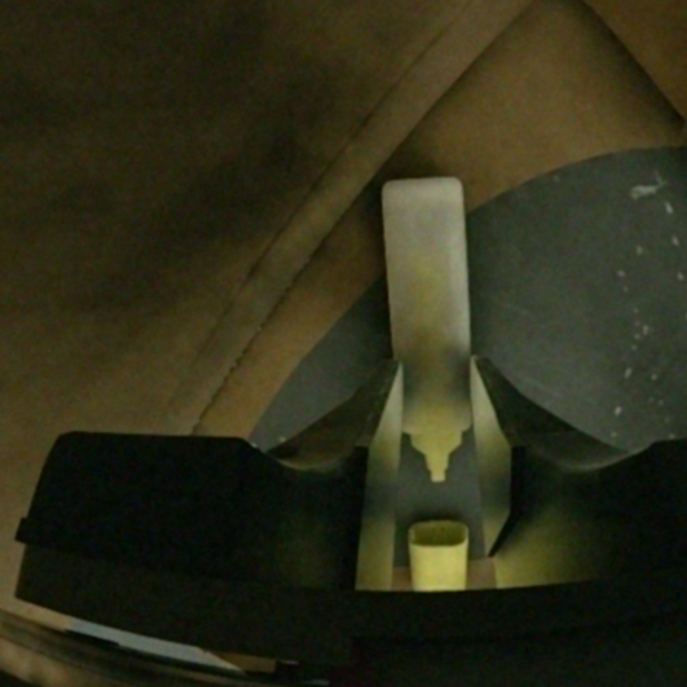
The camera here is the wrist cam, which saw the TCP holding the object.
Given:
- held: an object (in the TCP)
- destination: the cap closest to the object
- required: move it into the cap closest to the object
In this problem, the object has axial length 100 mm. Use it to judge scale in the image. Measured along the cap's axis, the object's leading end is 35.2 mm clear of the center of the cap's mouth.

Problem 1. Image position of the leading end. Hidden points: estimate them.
(438, 480)

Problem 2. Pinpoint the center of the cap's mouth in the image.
(438, 533)

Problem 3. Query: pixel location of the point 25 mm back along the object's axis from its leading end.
(435, 416)

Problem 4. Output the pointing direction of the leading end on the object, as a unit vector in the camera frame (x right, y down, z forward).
[0.07, 0.94, 0.33]

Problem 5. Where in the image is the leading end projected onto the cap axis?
(436, 465)

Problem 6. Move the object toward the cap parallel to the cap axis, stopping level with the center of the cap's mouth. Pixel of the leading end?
(439, 549)

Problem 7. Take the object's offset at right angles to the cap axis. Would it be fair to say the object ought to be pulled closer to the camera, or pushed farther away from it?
pushed

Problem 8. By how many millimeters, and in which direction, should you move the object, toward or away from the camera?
9 mm away from the camera

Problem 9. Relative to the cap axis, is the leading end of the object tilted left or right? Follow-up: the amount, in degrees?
1° right

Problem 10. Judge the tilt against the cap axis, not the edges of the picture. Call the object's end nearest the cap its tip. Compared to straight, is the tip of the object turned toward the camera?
Yes

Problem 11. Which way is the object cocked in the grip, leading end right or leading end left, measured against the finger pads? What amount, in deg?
1° right
